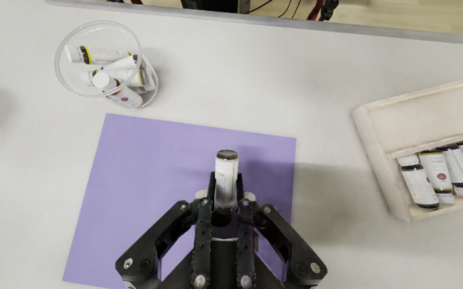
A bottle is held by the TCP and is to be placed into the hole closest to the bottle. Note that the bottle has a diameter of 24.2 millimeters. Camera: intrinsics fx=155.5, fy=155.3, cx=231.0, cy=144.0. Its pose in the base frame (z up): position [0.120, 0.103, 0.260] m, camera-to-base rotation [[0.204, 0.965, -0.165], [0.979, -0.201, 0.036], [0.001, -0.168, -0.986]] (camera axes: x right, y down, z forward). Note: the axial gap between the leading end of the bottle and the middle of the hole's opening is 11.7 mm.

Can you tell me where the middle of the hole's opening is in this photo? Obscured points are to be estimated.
(220, 217)
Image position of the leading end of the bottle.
(224, 209)
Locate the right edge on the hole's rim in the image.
(232, 216)
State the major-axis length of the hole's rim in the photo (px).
24 px
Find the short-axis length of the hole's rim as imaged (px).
18 px
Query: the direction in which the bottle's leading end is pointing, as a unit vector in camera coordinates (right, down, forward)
[-0.06, 0.97, 0.25]
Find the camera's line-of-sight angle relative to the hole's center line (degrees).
46.7 degrees
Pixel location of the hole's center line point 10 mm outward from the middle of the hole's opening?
(220, 210)
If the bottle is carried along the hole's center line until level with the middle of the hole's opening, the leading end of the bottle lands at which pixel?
(224, 217)
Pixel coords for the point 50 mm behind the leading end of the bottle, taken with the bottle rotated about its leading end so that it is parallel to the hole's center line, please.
(221, 171)
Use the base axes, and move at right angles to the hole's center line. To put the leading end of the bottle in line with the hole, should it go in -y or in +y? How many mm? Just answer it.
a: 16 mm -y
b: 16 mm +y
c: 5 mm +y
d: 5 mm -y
d
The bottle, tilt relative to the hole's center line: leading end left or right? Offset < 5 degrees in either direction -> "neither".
Left
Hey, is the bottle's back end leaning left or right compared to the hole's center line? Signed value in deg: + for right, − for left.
6.0
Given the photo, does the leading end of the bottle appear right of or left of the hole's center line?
Right
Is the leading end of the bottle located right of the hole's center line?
Yes
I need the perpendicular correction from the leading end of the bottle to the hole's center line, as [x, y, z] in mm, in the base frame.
[-0.9, -5.0, -0.1]
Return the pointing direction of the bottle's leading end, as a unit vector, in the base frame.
[0.88, -0.24, -0.41]
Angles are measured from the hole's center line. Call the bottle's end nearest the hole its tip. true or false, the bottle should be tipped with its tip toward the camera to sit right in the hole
false
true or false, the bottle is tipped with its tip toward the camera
true
